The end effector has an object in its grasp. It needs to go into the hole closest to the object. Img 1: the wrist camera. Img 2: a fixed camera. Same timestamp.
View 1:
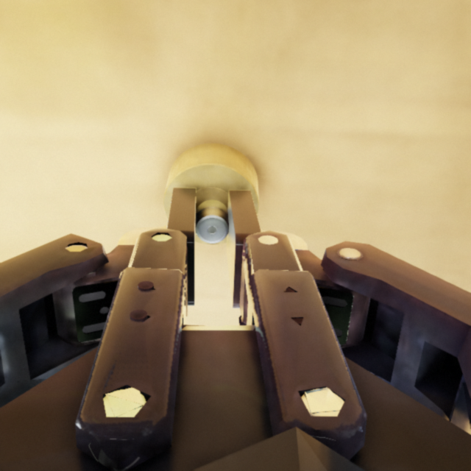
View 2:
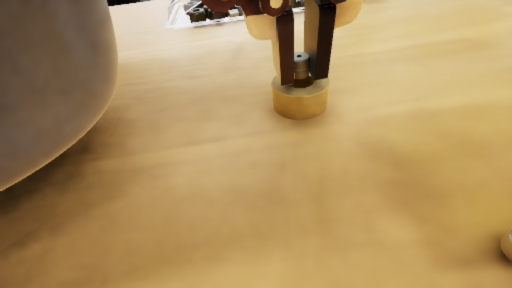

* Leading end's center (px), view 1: (212, 213)
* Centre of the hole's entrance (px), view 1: (211, 206)
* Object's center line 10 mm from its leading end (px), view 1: (212, 229)
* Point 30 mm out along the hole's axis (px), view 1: (205, 264)
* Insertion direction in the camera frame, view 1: [0.01, -0.58, 0.81]
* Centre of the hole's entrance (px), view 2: (300, 80)
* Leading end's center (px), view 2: (299, 74)
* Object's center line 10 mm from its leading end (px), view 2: (299, 56)
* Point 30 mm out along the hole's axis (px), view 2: (301, 22)
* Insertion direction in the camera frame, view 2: [0.09, 0.74, 0.66]
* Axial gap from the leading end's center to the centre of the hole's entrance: 4 mm
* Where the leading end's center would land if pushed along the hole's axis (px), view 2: (299, 81)
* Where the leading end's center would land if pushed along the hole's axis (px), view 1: (212, 206)

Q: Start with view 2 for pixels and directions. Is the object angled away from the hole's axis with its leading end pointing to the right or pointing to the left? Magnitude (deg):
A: 1 degree right

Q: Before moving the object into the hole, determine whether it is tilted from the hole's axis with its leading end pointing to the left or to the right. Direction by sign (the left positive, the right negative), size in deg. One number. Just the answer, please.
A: -1

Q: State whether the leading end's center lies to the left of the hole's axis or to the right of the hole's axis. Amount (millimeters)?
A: 1 mm left

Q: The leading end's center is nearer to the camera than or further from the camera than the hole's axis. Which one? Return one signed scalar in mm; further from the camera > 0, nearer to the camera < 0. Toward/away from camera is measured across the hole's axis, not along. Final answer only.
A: 0
